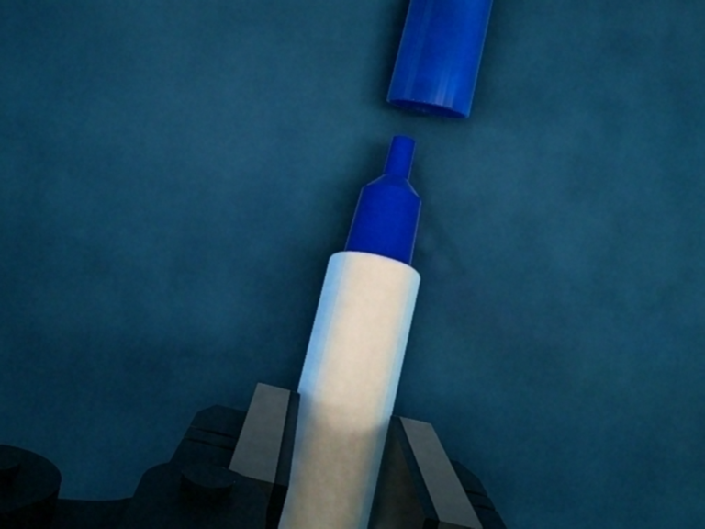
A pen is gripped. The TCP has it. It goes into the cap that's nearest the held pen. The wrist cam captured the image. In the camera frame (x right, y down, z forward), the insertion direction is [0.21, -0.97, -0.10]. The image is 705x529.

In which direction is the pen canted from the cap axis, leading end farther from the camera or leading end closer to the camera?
farther
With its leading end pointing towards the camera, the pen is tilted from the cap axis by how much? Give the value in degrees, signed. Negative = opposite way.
-20
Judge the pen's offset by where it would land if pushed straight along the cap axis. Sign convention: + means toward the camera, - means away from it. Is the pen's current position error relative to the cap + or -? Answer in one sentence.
The error is +.
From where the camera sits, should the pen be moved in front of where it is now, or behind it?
behind
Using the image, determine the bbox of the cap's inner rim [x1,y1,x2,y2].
[389, 99, 465, 118]
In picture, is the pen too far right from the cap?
No
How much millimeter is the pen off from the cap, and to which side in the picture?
2.7 mm to the left
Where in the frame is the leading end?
(403, 141)
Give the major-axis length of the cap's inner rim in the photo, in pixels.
78
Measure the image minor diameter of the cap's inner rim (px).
10
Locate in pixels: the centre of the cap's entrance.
(427, 109)
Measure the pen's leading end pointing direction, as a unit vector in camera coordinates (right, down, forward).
[0.22, -0.95, 0.24]
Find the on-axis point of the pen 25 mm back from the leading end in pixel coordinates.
(371, 283)
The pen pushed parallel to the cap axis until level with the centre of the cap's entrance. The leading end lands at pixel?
(412, 103)
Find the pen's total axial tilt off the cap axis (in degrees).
20
